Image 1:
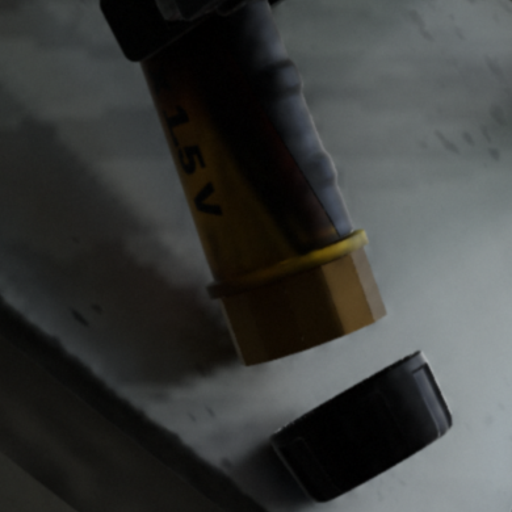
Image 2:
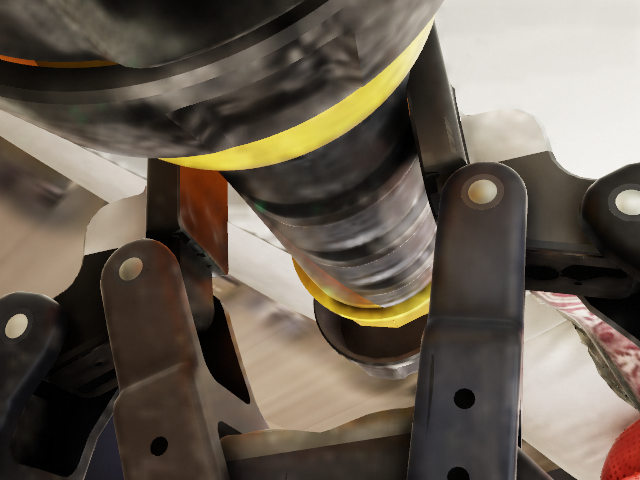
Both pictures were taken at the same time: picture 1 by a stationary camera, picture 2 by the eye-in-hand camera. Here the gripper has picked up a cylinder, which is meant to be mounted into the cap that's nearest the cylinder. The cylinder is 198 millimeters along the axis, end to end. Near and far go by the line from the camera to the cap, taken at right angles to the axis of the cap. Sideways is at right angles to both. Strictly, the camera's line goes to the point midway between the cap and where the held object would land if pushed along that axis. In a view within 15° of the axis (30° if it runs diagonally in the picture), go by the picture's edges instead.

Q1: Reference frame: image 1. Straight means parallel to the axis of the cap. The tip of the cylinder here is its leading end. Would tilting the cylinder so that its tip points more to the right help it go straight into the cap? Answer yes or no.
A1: yes
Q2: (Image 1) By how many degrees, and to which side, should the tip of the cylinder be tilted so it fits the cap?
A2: 10.0° to the right
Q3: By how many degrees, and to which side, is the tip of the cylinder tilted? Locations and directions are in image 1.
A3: 10.0° to the left
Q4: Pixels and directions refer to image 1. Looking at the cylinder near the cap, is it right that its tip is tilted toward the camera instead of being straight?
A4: No
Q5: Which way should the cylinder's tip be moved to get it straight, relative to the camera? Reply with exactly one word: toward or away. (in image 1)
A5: toward
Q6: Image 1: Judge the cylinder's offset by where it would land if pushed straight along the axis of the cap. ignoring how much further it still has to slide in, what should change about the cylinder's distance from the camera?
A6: make it closer
